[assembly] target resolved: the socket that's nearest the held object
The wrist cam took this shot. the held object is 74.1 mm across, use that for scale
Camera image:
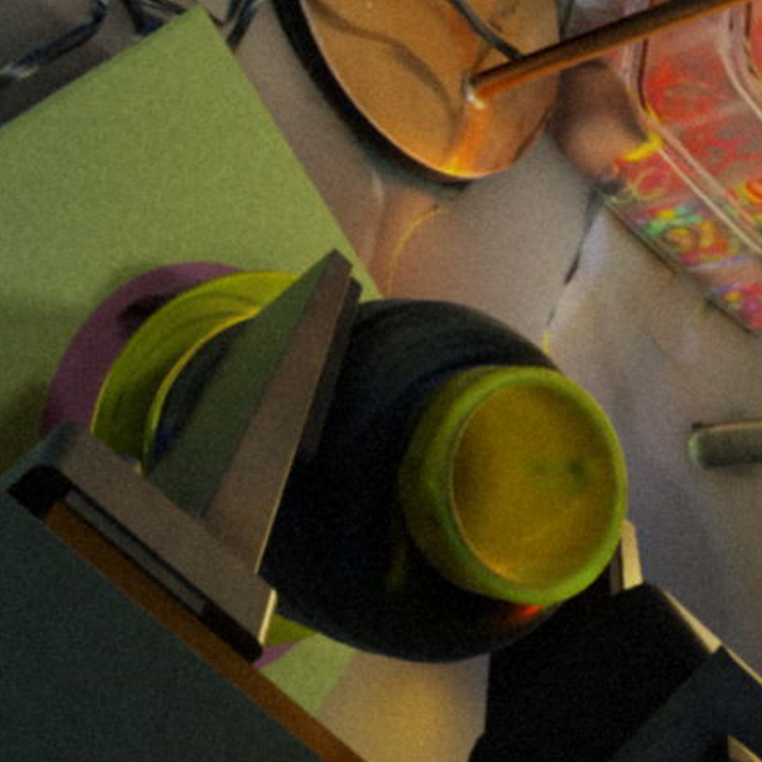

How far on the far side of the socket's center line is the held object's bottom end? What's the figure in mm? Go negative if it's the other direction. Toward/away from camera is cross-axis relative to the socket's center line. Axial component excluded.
3.1
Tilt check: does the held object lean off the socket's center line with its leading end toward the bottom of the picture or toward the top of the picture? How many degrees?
up, 4°
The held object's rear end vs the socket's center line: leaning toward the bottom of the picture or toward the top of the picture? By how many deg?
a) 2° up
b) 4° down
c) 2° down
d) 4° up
b
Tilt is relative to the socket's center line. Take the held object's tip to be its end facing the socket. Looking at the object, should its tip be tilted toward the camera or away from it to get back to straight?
toward
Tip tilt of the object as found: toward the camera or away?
As found, the tip is tilted 19° away from the camera.
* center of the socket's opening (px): [218, 459]
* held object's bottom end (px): [267, 451]
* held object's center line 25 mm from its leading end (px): [314, 455]
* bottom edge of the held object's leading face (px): [282, 643]
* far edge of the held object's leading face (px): [426, 436]
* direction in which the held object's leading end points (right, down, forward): [-0.38, 0.22, 0.90]
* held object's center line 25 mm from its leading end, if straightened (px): [349, 441]
